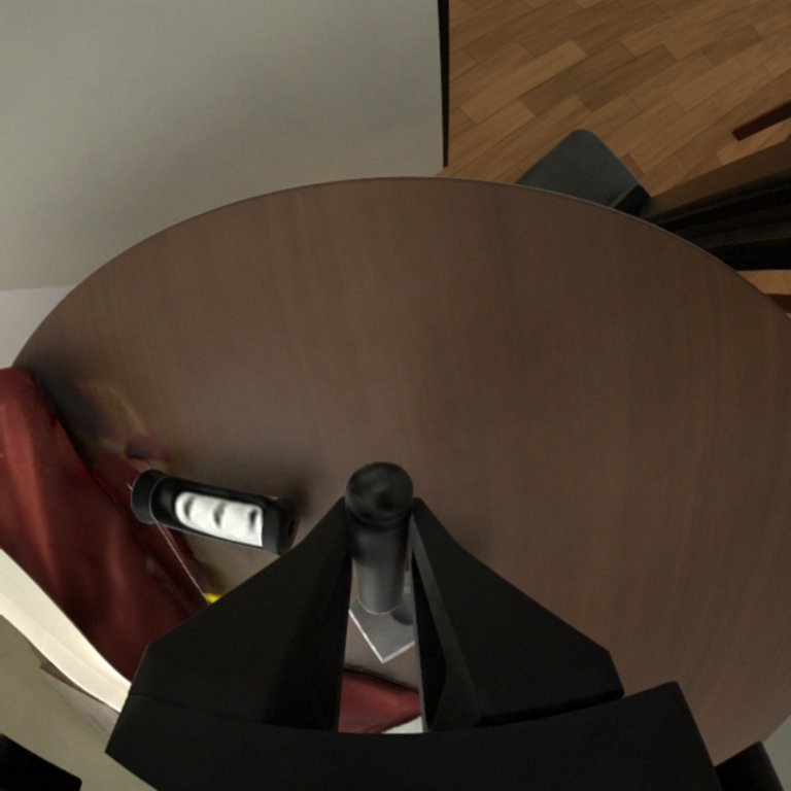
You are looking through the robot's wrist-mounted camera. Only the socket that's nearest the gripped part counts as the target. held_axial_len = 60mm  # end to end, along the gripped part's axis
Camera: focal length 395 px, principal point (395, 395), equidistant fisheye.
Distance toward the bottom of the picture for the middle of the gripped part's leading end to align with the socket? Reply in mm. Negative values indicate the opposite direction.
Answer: -3.0
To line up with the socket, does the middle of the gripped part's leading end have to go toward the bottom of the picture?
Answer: no
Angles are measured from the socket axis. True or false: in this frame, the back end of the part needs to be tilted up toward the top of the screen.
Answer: False
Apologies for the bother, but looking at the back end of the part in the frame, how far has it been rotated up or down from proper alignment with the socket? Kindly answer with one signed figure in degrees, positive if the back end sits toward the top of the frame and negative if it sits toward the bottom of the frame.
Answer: +15°
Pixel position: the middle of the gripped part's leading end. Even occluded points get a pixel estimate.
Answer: (379, 598)
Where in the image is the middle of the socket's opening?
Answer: (410, 605)
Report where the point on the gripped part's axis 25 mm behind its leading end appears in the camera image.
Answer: (378, 560)
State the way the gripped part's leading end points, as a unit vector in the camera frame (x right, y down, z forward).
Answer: [-0.02, 0.85, 0.52]
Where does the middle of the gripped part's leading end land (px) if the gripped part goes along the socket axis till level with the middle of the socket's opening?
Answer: (381, 612)
